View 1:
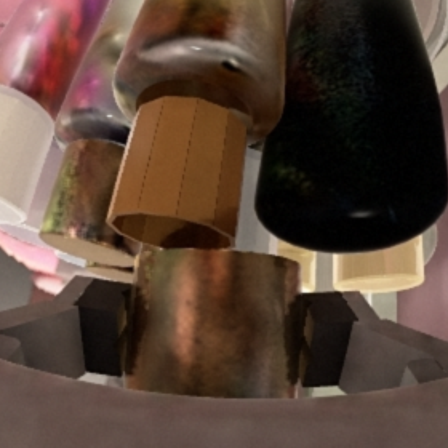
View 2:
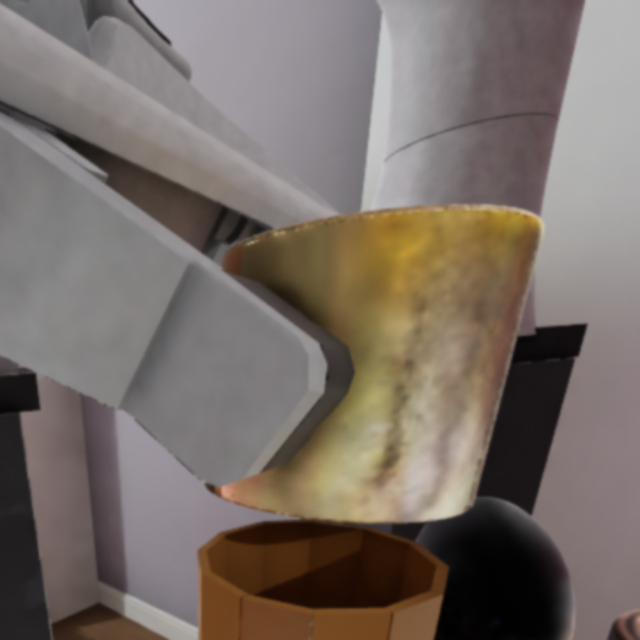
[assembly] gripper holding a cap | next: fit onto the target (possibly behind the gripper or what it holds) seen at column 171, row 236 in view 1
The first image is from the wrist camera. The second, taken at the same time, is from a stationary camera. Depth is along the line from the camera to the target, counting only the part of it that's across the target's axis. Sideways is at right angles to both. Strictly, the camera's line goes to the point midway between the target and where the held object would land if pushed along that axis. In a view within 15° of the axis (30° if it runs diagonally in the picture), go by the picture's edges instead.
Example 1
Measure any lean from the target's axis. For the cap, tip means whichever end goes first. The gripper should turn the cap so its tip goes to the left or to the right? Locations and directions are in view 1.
So the tip goes to the right.
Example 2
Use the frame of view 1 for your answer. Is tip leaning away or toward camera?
toward
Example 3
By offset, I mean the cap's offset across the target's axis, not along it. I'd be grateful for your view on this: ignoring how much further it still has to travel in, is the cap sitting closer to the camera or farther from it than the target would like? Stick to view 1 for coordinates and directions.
closer
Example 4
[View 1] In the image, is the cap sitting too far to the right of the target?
Yes
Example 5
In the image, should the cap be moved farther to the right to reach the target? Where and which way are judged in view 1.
No
